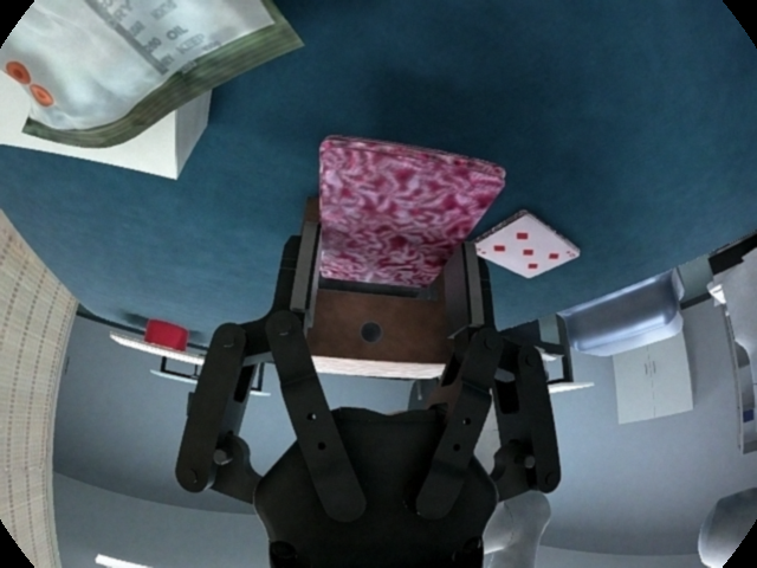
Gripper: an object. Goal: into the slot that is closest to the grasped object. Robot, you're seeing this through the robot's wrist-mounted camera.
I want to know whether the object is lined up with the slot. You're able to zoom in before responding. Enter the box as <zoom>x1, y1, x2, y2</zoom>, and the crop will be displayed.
<zoom>260, 120, 510, 370</zoom>
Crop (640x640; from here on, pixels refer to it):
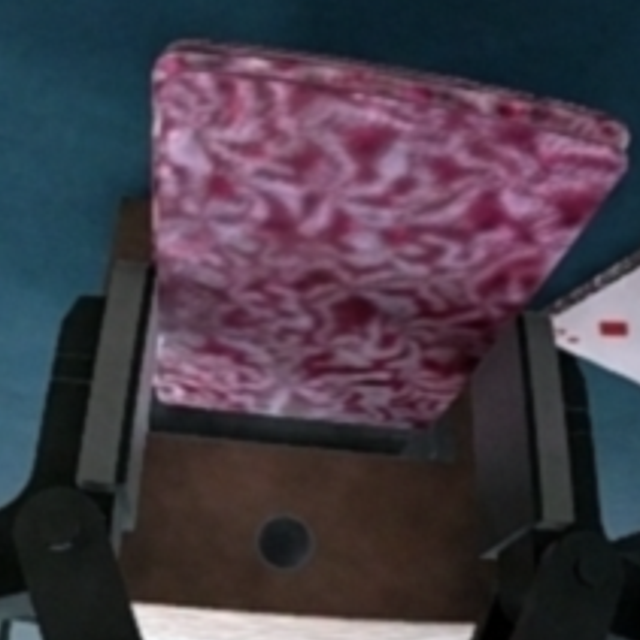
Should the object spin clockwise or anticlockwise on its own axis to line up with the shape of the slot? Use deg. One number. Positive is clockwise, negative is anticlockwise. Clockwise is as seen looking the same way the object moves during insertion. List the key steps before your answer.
Across its leading end, its midline runs from (163, 391) to (425, 417)
Matched to the slot, that would run from (162, 391) to (425, 417)
So it's rolled about 0°
=> 0
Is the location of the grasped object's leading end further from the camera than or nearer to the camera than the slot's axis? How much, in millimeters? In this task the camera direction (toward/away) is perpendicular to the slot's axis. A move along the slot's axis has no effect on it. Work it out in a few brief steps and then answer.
Leading end at (296, 404), slot at (290, 422)
Gap along the axis ≈ 2.9 mm
Pushed straight in, it lands at (294, 410)
Its miss has a component of 12.2 px further from the camera
Scale that way ≈ 4.3 px/mm
Offset = 12.2 / 4.3 = 2.8 mm
=> further, 2.8 mm
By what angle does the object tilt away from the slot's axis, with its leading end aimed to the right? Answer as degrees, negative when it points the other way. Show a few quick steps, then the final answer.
Leading end at (296, 404)
50 mm back along its center line: (345, 266)
If it were straight, that would be at (349, 267)
The difference has a component of 4.3 px to the left
At about 6.61 px/mm, that's 4.3 / 6.61 = 0.7 mm
Its tail end leans asin(0.7 / 50) = 1° that way, so its leading end points to the right
=> 1
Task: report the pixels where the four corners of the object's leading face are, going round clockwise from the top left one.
(164, 378), (425, 405), (425, 430), (161, 404)
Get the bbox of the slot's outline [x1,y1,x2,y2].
[137, 386, 437, 457]
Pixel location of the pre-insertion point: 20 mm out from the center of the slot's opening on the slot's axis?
(306, 379)
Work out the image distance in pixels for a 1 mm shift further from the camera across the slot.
4.3
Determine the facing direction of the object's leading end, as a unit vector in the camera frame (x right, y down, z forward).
[-0.15, 0.40, 0.90]
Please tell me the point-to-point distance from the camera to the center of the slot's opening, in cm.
16.4 cm
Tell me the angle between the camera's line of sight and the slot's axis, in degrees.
25°
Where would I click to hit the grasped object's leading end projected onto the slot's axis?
(292, 416)
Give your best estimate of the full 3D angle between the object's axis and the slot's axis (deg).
1°
